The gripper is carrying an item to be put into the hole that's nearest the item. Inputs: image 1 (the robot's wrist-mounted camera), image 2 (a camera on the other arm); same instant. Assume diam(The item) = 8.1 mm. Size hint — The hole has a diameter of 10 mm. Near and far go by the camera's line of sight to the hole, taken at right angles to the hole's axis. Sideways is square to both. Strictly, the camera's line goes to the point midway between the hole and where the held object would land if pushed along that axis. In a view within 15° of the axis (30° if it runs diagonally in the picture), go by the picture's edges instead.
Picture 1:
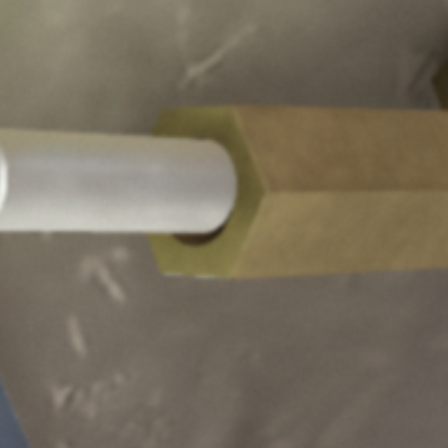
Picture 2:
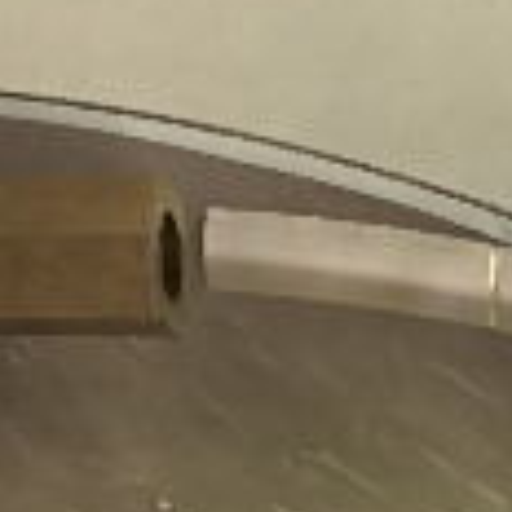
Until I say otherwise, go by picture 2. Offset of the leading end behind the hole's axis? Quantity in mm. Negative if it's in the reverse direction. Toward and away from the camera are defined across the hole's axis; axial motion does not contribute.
-6.2
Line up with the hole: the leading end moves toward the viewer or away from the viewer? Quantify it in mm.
6.2 mm away
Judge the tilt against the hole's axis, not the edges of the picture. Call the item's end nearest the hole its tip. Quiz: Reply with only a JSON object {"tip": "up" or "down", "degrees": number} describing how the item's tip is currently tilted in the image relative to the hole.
{"tip": "up", "degrees": 2}
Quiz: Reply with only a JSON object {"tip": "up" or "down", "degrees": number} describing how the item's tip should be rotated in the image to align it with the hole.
{"tip": "down", "degrees": 2}
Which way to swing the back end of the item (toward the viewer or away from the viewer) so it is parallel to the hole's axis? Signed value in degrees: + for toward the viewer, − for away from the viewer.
1
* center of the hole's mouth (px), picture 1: [194, 191]
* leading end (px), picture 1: [209, 186]
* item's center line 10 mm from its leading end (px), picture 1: [121, 183]
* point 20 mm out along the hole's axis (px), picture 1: [20, 193]
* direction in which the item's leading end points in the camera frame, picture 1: [0.79, 0.00, 0.61]
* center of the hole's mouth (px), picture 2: [171, 258]
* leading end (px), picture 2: [203, 248]
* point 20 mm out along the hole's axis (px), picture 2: [386, 273]
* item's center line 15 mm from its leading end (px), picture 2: [373, 266]
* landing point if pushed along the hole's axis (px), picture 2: [156, 246]
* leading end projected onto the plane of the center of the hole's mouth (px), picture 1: [244, 185]
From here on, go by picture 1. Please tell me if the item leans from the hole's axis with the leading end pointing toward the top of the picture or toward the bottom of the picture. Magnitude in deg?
2 degrees down
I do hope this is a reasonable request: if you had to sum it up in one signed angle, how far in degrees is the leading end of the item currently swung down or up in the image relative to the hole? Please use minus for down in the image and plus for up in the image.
-2°
